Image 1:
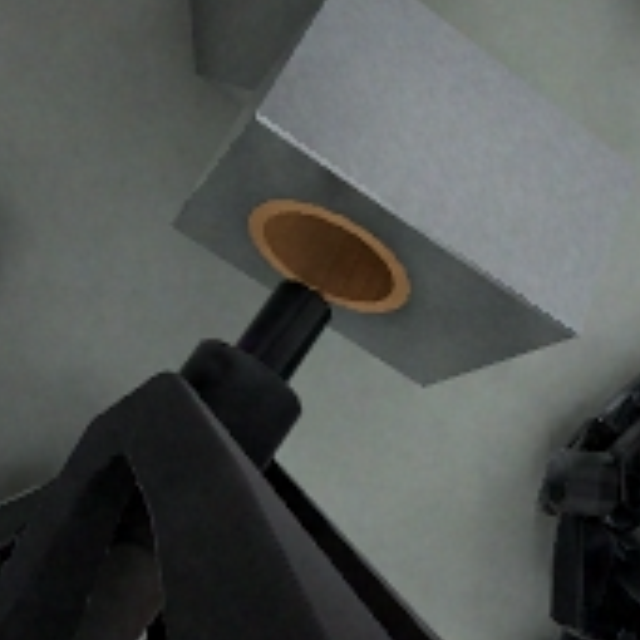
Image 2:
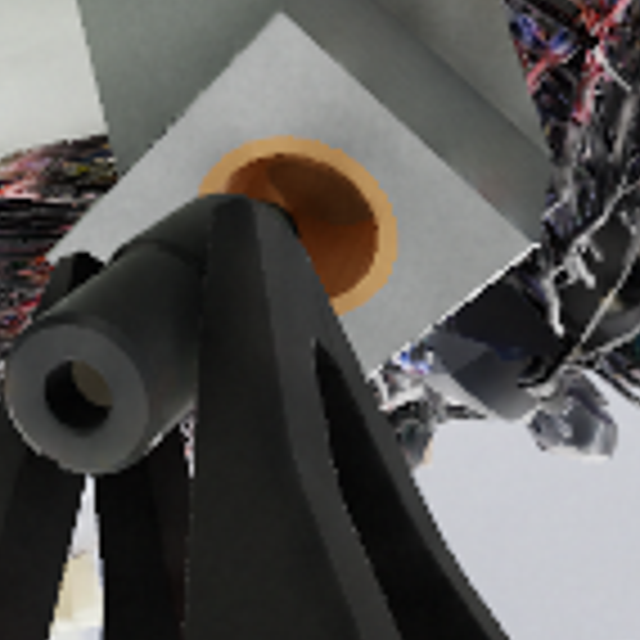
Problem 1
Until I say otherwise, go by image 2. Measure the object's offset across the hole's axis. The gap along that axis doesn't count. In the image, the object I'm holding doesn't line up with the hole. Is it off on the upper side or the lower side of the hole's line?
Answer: upper
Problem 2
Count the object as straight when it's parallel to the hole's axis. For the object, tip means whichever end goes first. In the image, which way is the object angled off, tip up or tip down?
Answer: Tip down
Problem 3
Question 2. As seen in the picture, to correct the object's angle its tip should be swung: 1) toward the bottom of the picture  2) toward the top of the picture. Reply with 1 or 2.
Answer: 2
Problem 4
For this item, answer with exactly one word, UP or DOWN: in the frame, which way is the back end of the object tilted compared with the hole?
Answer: UP
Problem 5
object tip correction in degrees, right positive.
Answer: -2
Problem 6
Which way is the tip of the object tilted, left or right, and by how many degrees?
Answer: Right, 2 degrees
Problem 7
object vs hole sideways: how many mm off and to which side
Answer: 2.3 mm, left
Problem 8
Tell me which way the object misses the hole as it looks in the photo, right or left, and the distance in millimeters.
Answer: Left, 2.3 millimeters
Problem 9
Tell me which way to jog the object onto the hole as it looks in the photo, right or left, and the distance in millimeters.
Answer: Right, 2.3 millimeters
